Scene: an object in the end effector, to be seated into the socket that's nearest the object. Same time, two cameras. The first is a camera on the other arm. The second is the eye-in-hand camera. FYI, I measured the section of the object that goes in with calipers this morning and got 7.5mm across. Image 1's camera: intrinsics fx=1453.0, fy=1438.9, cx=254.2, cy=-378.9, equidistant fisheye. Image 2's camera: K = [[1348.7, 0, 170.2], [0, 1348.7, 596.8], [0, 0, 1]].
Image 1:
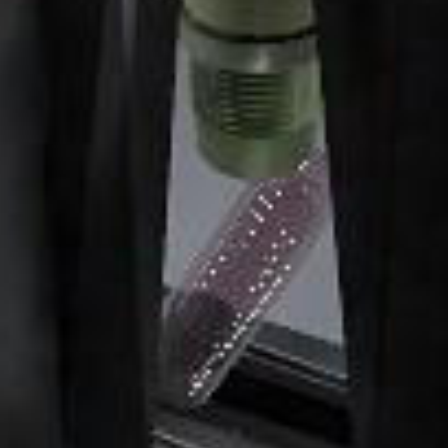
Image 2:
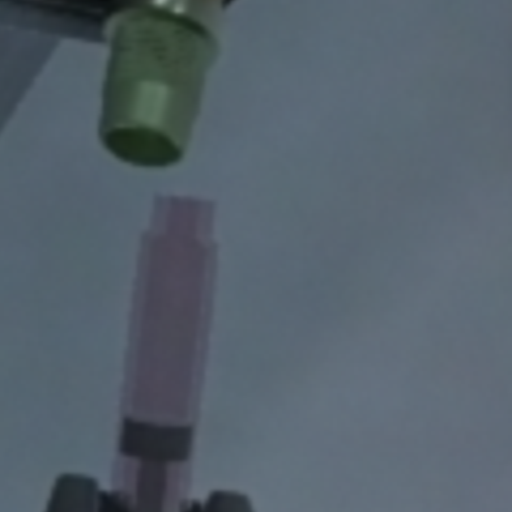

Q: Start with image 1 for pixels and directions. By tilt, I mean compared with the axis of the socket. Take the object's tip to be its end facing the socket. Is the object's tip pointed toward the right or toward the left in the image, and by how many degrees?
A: Toward the right, 24°
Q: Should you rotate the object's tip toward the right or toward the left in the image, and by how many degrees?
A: Toward the left, 24°
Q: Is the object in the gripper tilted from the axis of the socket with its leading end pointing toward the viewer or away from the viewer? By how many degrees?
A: Toward, 4 degrees
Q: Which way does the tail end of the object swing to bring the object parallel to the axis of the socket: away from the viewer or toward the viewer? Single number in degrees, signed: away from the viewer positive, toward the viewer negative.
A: -4
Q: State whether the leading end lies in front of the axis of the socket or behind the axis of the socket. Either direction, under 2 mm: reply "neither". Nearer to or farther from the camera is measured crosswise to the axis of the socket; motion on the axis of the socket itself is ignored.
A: Behind
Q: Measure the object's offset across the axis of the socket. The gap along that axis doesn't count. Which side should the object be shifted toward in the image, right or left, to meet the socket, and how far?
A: Left, 4 mm
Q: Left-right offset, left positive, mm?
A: -4 mm
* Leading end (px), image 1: x=310, y=168
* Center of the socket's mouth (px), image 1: x=255, y=148
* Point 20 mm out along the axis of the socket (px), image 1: x=255, y=342
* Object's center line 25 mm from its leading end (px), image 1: x=183, y=355
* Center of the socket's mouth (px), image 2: x=141, y=147
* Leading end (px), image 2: x=185, y=197
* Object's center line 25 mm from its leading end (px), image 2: x=152, y=475
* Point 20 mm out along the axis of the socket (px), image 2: x=100, y=356
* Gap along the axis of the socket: 6 mm
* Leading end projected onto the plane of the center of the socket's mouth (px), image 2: x=197, y=137
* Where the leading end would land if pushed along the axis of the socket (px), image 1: x=312, y=110
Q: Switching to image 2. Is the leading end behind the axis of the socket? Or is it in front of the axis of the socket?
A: In front
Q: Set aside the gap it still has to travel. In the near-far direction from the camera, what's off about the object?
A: It's too near the camera.
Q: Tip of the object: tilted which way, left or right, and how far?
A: 5° to the left
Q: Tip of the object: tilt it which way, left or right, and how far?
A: 5° to the right
